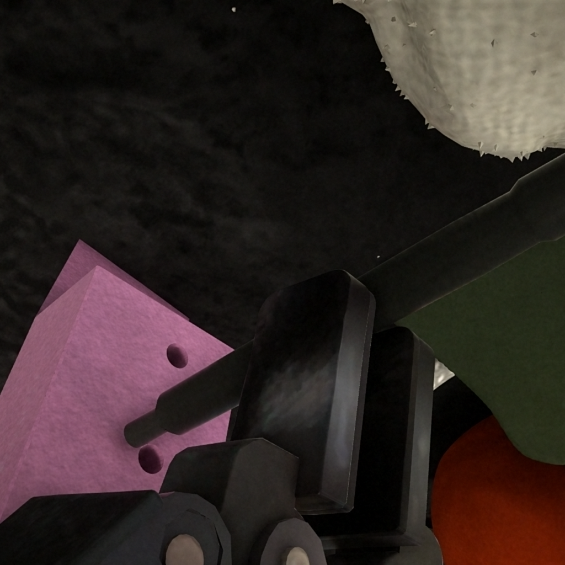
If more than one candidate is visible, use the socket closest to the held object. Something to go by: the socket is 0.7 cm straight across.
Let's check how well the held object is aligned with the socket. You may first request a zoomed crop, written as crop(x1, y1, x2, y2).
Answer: crop(40, 340, 260, 560)
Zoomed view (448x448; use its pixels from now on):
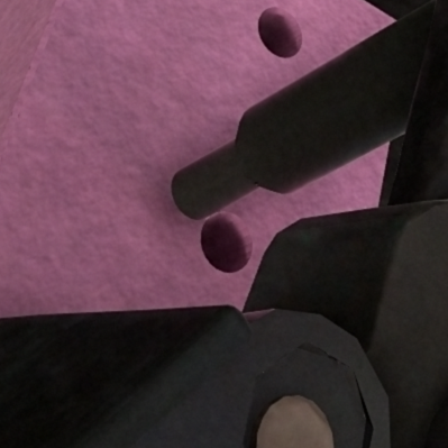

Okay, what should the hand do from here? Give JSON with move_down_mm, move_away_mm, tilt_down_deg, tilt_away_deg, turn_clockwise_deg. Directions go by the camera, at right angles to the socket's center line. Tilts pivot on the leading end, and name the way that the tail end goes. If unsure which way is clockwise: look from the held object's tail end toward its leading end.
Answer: {"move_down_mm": 6.4, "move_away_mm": 5.7, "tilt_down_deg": 2, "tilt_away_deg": -8, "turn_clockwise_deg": 0}

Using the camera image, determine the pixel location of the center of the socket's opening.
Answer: (226, 241)

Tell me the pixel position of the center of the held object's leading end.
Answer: (193, 193)

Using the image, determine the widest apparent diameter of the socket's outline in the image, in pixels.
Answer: 63 px

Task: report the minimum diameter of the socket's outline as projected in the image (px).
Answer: 51 px

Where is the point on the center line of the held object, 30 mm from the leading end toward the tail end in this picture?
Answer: (390, 83)

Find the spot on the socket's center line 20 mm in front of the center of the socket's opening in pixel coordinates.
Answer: (335, 191)

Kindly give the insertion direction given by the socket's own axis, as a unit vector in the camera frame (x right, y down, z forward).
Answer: [-0.69, 0.42, 0.59]

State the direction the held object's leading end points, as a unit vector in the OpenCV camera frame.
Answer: [-0.75, 0.47, 0.46]

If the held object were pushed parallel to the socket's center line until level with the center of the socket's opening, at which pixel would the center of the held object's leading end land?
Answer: (165, 207)
